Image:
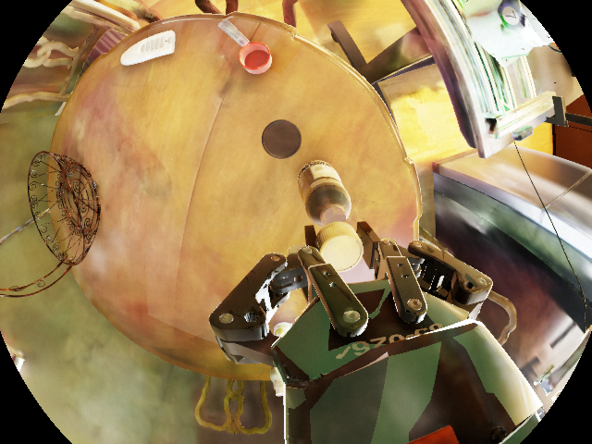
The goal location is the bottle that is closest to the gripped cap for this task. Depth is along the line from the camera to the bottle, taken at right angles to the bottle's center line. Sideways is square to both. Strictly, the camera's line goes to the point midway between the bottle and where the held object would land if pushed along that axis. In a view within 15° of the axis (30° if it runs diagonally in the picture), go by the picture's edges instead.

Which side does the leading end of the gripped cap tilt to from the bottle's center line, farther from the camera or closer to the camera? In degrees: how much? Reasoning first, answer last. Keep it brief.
If it were straight, the gripped cap would be seen about 31° from end-on
It's seen about 31° from end-on
Its rear end leans 31 - 31 = 0°
Final answer: 0 degrees
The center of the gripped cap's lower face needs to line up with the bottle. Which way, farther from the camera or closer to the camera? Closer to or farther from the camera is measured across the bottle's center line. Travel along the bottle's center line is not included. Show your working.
Leading end at (336, 241), bottle at (338, 226)
Gap along the axis ≈ 37.5 mm
Pushed straight on, it lands at (329, 221)
Its miss has a component of 7.5 px closer to the camera
Scale that way ≈ 0.96 px/mm
Offset = 7.5 / 0.96 = 7.8 mm
Final answer: Farther
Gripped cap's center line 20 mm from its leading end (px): (341, 255)
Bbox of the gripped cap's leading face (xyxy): [315, 221, 356, 259]
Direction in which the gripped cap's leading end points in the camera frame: [-0.03, -0.39, 0.92]
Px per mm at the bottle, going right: 1.1
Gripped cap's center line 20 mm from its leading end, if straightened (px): (341, 255)
